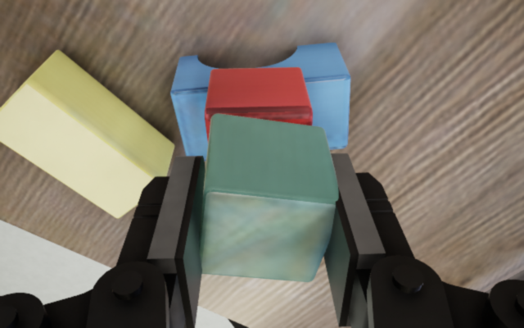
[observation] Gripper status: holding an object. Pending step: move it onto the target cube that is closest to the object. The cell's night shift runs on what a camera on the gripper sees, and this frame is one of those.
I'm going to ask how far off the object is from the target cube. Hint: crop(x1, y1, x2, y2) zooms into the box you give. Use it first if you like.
crop(140, 80, 370, 310)
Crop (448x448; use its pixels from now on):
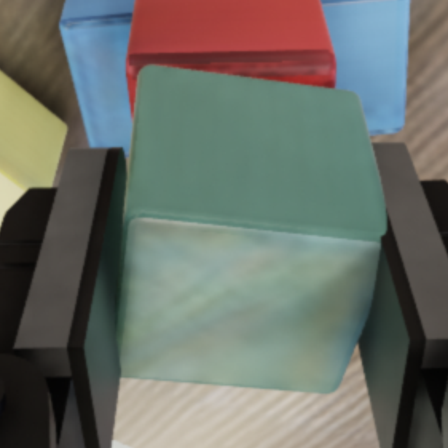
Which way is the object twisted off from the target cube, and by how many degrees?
Clockwise, 11°
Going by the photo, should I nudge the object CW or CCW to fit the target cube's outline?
Nudge it 11° CCW.
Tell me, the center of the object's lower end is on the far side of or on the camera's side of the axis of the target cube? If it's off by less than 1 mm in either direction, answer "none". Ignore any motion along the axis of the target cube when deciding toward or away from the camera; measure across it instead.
none
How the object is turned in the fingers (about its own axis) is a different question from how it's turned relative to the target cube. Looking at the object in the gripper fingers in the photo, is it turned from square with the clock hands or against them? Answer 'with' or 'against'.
with
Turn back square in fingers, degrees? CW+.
-10°
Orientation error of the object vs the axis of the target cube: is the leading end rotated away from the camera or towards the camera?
towards
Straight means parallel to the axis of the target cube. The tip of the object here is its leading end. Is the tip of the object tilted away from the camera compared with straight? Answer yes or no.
no
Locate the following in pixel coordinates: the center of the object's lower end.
[235, 158]
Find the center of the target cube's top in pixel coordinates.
[234, 151]
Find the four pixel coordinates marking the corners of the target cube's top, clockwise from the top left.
[124, 68], [341, 63], [330, 223], [141, 228]
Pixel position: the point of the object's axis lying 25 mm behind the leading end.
[240, 289]
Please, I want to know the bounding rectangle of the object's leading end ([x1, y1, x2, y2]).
[120, 58, 364, 240]
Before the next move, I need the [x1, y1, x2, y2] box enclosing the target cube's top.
[124, 63, 341, 228]
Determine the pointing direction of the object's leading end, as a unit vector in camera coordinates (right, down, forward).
[-0.03, -0.64, 0.77]
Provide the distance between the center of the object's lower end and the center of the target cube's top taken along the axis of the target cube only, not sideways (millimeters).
1.3 mm
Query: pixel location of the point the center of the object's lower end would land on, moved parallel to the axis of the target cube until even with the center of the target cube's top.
[235, 153]
